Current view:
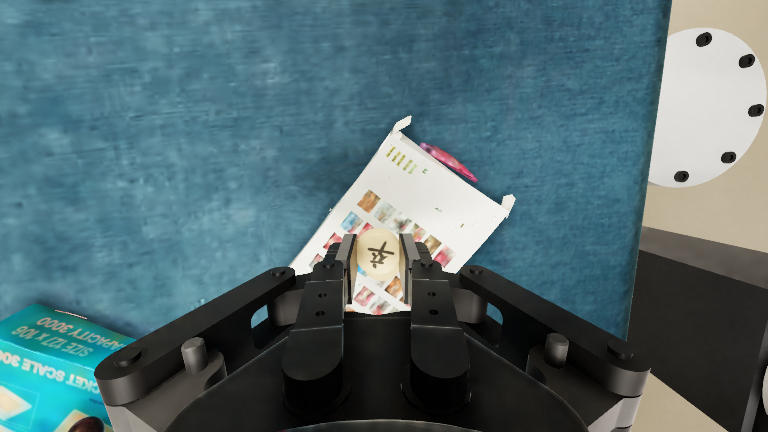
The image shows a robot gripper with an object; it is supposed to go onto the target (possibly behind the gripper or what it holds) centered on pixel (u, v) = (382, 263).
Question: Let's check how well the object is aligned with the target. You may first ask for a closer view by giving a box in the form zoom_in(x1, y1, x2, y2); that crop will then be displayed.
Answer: zoom_in(290, 180, 450, 340)
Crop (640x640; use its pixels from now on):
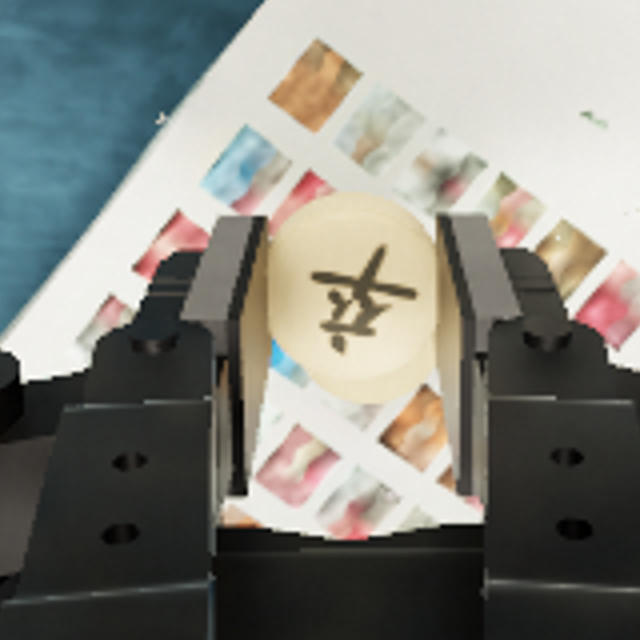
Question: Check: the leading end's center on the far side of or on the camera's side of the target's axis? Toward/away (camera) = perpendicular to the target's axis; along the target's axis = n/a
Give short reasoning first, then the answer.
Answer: Leading end at (352, 273), target at (369, 335)
Gap along the axis ≈ 21.7 mm
Pushed straight on, it lands at (353, 236)
Its miss has a component of 98.7 px towards the camera
Scale that way ≈ 5.86 px/mm
Offset = 98.7 / 5.86 = 16.8 mm
Answer: camera's side
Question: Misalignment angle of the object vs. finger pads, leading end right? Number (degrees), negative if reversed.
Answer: 0
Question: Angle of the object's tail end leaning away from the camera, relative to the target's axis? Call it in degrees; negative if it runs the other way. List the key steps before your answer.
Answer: Leading end at (352, 273)
10 mm back along its center line: (352, 299)
If it were straight, that would be at (352, 293)
The difference has a component of 6.0 px away from the camera
At about 7.07 px/mm, that's 6.0 / 7.07 = 0.8 mm
Its tail end leans asin(0.8 / 10) = 5° that way, so its leading end points towards the camera
Answer: 5
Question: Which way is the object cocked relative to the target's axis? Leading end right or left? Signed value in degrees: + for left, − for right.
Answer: 0
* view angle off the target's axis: 19°
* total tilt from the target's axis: 5°
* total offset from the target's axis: 17.0 mm
